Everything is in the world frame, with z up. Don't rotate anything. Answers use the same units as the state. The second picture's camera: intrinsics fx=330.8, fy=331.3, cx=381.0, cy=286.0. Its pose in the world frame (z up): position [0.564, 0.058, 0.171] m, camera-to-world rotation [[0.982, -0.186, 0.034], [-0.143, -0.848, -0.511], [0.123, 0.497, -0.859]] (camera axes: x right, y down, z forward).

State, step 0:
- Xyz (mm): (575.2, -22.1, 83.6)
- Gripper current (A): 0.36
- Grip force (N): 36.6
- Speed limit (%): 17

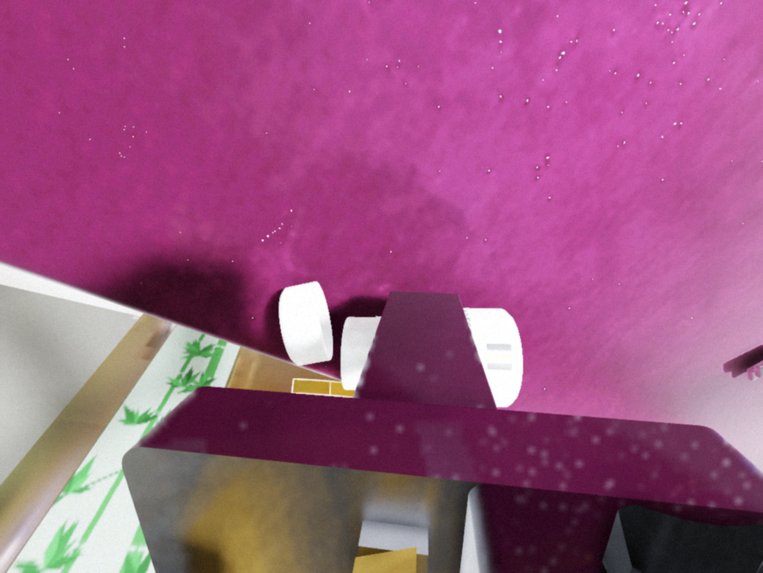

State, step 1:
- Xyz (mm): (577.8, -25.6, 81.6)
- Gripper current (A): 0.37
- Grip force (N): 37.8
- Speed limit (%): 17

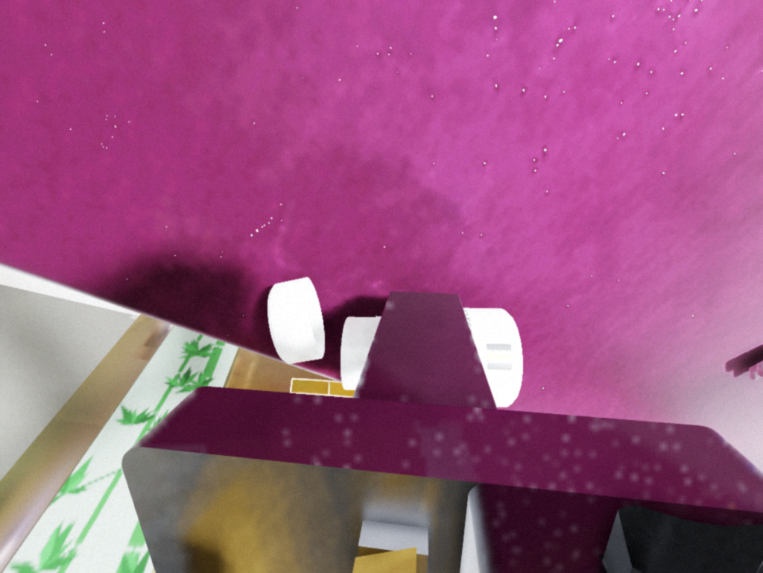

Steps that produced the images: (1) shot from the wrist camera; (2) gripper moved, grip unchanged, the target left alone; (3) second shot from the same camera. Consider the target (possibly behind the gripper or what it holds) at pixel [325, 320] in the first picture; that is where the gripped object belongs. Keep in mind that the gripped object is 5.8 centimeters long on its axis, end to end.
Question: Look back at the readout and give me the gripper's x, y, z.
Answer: (577.8, -25.6, 81.6)

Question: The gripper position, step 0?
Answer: (575.2, -22.1, 83.6)

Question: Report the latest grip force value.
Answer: 37.8 N
